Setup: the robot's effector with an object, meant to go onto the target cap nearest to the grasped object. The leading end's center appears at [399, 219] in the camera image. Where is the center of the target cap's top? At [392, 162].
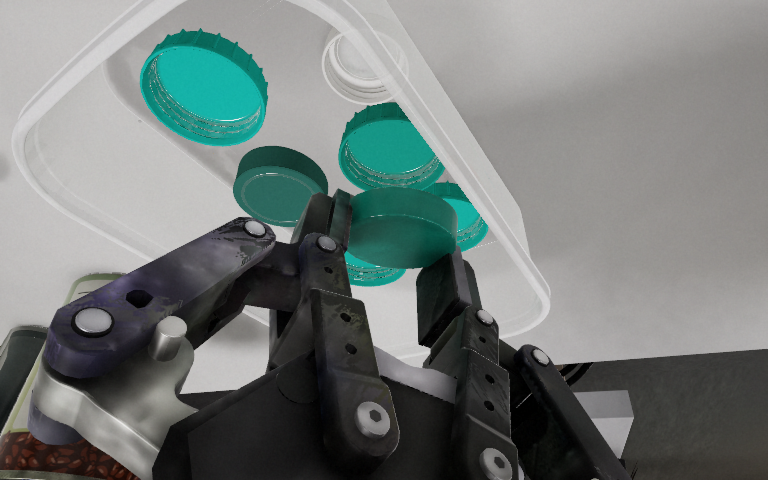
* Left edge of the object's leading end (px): [341, 215]
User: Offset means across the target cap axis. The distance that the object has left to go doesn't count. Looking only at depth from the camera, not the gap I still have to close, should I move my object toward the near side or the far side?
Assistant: Toward the near side.
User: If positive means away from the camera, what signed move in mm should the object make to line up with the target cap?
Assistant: -4.9 mm
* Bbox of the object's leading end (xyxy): [342, 186, 457, 245]
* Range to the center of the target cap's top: 18.7 cm
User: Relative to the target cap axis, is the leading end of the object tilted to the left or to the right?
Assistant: Right
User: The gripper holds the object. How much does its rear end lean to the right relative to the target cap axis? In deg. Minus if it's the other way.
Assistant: -3
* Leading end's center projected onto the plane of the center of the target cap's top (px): [400, 171]
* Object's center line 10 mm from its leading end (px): [397, 244]
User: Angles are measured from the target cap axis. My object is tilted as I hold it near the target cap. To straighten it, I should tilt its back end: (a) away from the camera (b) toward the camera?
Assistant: b
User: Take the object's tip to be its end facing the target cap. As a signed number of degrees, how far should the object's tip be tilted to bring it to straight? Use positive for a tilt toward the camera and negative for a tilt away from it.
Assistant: -8°
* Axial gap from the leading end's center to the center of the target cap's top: 23.4 mm
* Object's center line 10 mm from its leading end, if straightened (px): [398, 242]
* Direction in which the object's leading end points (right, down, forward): [0.09, -0.88, 0.46]
